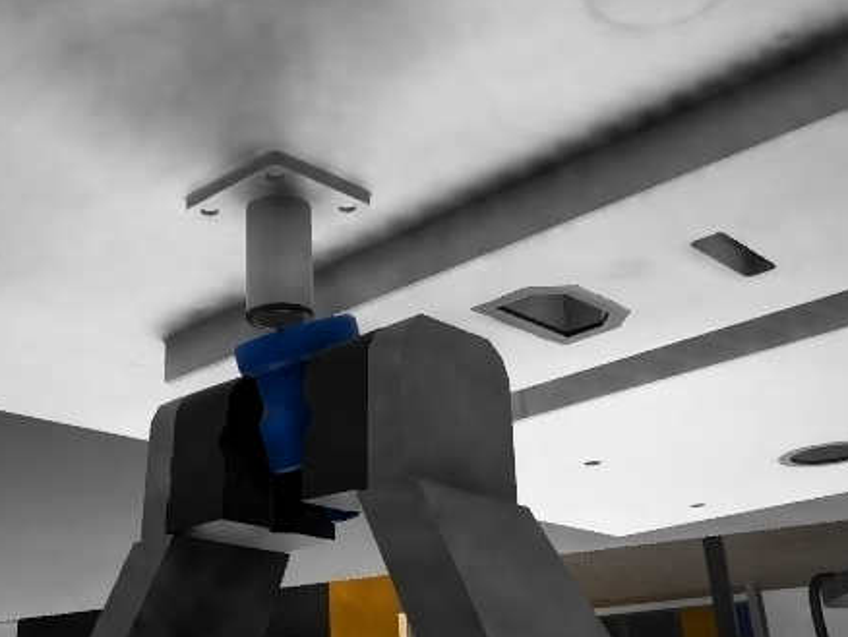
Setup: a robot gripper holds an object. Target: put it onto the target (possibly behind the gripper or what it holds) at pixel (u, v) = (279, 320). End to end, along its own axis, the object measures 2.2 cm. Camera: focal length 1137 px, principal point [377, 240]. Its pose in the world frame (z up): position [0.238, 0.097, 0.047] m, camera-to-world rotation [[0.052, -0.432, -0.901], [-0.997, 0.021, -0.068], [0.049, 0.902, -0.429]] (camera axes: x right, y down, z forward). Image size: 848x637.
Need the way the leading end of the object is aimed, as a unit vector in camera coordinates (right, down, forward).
[-0.28, -0.95, 0.13]
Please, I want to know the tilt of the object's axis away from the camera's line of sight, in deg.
86
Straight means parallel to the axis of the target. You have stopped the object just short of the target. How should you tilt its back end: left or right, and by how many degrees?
Left, 15°
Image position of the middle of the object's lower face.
[293, 331]
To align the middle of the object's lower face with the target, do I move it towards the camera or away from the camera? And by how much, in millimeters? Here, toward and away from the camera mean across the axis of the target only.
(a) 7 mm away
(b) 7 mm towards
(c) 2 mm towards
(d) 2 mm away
a
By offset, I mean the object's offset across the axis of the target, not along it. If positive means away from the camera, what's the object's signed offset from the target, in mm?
-7 mm
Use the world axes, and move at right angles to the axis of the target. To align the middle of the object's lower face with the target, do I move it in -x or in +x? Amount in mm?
7 mm -x
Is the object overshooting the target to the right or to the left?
right
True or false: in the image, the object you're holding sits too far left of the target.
False
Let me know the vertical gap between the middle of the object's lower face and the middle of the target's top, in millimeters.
4
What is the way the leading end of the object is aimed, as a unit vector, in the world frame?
[0.28, 0.25, -0.93]
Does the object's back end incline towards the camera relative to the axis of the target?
No
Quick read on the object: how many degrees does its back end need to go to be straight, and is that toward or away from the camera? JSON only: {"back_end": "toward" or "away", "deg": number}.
{"back_end": "toward", "deg": 17}
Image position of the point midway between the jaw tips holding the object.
[321, 361]
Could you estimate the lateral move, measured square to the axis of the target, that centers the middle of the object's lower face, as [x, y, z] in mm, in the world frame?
[-6.6, 1.7, 0.0]
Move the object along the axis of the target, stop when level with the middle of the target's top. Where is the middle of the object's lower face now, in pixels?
[293, 298]
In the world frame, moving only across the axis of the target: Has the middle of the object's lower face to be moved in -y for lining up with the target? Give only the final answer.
No
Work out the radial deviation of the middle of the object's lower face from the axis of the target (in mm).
7
